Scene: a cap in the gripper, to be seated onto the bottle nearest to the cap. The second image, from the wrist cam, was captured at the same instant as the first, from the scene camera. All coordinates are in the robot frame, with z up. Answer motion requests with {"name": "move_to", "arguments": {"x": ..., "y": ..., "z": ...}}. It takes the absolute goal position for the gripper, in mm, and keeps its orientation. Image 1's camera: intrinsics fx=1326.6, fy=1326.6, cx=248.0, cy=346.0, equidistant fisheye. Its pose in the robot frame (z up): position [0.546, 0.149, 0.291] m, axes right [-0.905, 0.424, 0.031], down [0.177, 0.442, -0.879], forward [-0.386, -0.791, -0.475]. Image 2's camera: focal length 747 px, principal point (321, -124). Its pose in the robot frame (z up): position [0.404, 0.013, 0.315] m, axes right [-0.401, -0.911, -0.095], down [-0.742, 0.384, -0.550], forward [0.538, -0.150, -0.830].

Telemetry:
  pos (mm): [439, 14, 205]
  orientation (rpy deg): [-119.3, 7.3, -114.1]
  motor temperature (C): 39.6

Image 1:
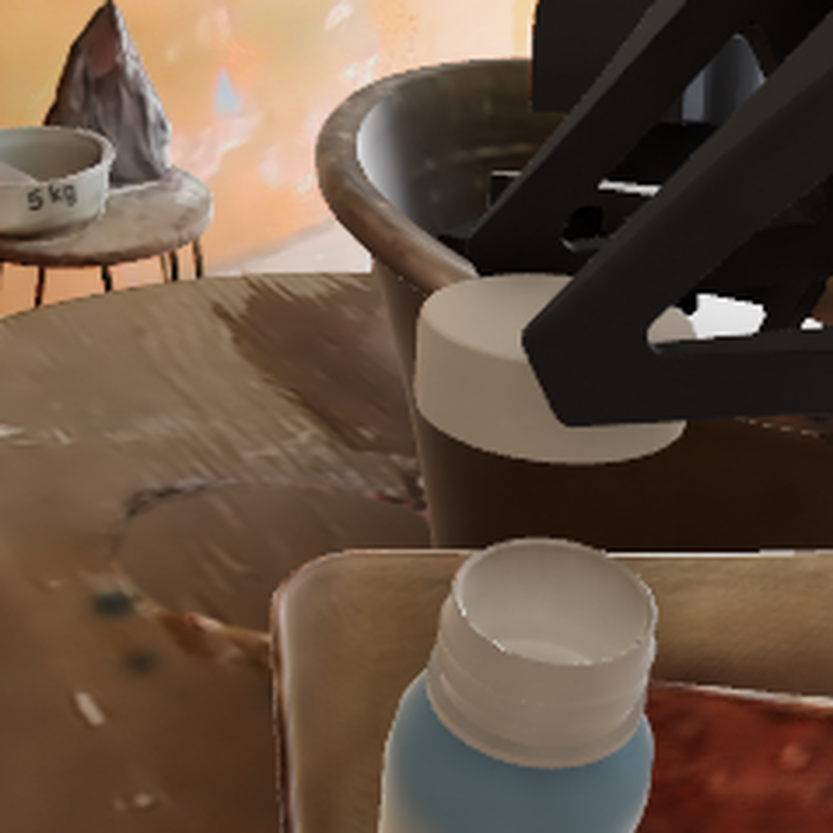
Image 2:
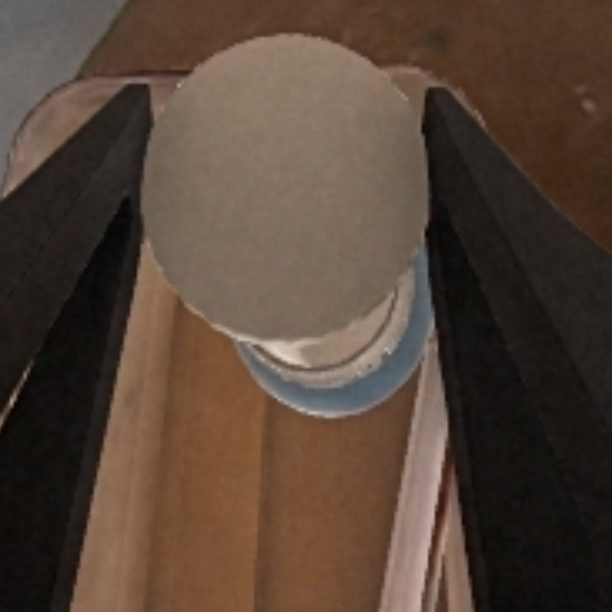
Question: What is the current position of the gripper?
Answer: [439, 14, 205]
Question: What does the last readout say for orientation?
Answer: [-119.3, 7.3, -114.1]
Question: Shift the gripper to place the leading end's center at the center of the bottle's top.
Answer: {"name": "move_to", "arguments": {"x": 433, "y": 17, "z": 168}}
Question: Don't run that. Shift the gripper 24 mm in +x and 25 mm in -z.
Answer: {"name": "move_to", "arguments": {"x": 463, "y": 14, "z": 180}}
